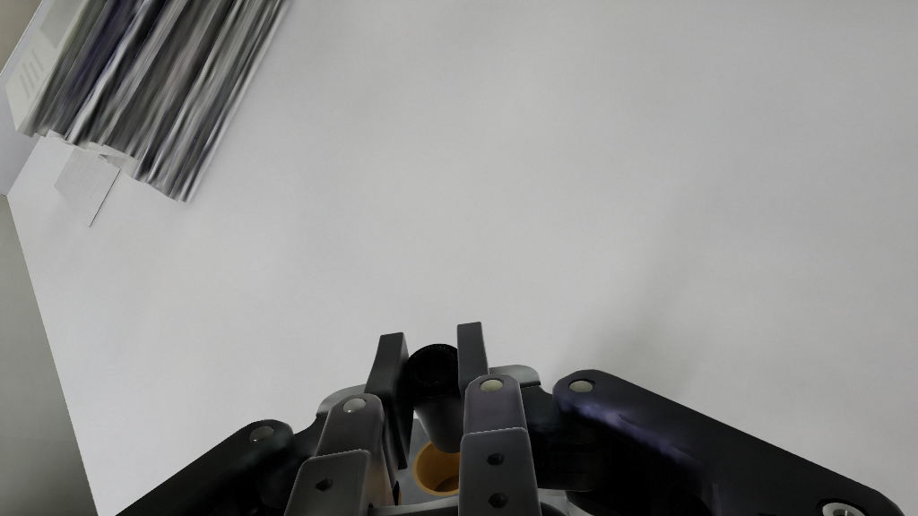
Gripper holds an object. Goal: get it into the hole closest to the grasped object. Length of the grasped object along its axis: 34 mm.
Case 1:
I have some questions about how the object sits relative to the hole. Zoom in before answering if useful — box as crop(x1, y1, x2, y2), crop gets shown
crop(350, 296, 570, 516)
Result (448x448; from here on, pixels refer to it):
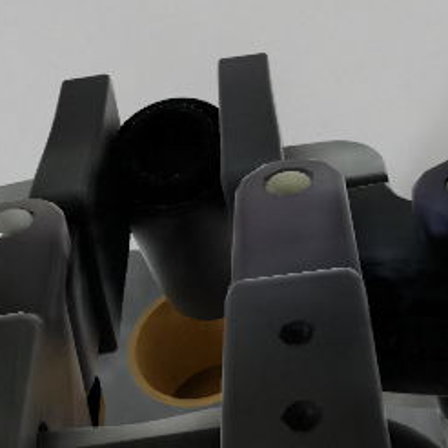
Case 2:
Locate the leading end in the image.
(211, 272)
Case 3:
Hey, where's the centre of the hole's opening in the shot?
(200, 339)
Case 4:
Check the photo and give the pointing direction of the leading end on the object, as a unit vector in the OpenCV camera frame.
[0.17, 0.75, 0.64]
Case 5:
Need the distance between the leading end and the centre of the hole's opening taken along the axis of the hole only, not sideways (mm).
14.1
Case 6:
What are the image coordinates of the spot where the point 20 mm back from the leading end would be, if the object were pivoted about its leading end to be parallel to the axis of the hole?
(186, 178)
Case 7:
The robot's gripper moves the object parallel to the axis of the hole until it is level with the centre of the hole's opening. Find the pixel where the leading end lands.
(227, 333)
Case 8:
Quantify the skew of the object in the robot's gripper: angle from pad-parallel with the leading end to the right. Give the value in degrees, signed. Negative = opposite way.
+2
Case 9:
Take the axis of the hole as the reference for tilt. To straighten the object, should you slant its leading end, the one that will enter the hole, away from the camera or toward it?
toward
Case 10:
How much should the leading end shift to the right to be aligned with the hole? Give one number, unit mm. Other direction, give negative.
-4.6
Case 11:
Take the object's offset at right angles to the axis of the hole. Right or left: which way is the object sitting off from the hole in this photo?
right
